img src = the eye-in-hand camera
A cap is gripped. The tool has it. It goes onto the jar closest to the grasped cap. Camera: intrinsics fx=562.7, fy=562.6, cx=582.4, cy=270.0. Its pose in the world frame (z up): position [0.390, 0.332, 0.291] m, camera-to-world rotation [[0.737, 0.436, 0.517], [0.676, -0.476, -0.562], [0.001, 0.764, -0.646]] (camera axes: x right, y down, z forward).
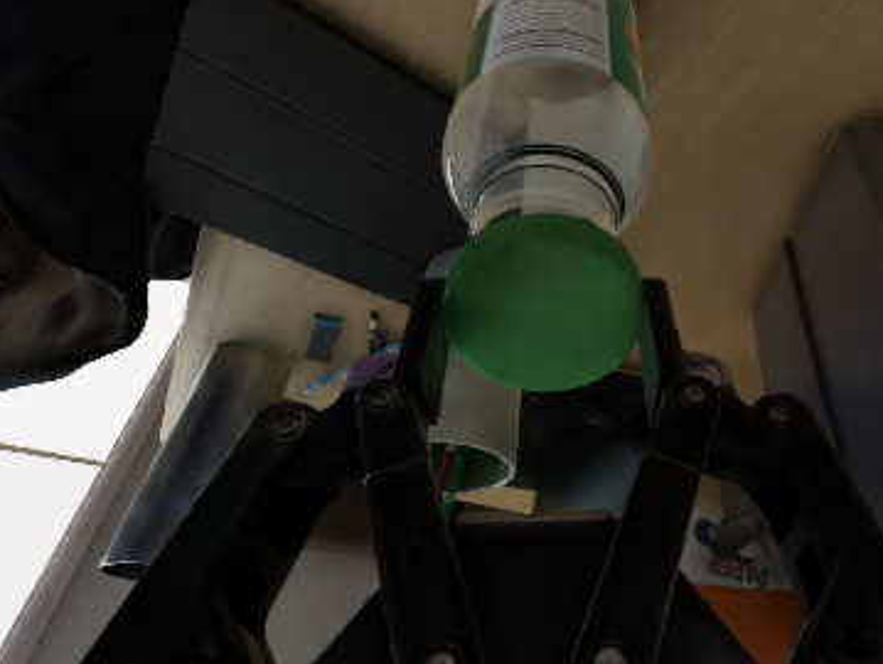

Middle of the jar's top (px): (543, 255)
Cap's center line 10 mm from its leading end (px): (544, 319)
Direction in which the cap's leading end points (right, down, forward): [-0.03, -0.58, 0.81]
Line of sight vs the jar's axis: 48.3°
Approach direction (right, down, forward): [0.00, -0.76, 0.65]
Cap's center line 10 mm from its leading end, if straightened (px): (543, 325)
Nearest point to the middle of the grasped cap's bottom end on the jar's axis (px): (540, 303)
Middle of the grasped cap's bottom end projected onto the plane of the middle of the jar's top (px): (547, 249)

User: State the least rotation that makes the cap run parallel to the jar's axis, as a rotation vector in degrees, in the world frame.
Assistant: [12, 8, 0]

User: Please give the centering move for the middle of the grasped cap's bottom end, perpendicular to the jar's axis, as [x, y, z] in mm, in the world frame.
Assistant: [0.8, -3.3, 0.0]

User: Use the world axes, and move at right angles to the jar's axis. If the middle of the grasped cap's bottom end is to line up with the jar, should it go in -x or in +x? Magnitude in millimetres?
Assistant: +x, 0.8 mm

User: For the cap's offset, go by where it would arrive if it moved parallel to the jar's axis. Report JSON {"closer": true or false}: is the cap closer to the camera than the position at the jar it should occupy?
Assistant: {"closer": true}

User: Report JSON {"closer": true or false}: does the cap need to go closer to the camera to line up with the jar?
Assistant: {"closer": false}

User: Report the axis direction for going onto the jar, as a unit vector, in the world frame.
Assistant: [0.00, 0.00, -1.00]

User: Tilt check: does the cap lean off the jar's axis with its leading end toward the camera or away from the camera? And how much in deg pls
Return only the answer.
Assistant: Away, 14.2°

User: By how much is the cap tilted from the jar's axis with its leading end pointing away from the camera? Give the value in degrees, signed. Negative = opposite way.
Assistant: 14.2

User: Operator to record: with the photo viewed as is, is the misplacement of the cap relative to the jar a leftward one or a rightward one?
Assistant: Rightward

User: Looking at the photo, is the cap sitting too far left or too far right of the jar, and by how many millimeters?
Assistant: Too far right, 1.4 mm
